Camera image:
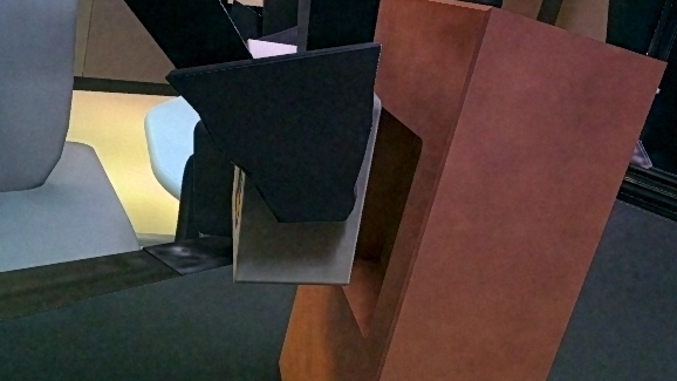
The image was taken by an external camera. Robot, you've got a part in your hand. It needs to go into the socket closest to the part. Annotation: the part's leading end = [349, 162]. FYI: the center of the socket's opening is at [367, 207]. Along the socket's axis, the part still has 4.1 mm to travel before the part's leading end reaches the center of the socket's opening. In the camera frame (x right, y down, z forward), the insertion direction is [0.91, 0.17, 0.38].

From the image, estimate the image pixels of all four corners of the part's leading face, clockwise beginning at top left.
[348, 52], [385, 102], [350, 289], [324, 203]

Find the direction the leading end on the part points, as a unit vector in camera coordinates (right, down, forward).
[0.94, 0.07, 0.32]

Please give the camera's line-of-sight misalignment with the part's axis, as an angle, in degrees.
78°

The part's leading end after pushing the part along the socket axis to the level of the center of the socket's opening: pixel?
[367, 166]

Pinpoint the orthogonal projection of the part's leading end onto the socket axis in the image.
[348, 203]

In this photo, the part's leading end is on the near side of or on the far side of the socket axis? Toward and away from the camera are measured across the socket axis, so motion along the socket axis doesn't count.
far side

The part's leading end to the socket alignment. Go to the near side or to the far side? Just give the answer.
near side

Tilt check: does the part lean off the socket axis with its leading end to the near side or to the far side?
near side

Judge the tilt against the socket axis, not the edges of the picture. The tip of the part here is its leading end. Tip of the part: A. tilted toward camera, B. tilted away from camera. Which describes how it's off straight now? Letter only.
A

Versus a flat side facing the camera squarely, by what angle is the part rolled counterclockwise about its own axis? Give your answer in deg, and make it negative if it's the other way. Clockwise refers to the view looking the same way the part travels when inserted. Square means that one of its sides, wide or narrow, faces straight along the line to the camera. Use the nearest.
-22

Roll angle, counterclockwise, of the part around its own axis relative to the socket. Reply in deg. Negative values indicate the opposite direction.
-6

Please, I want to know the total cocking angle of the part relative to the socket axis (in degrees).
7°
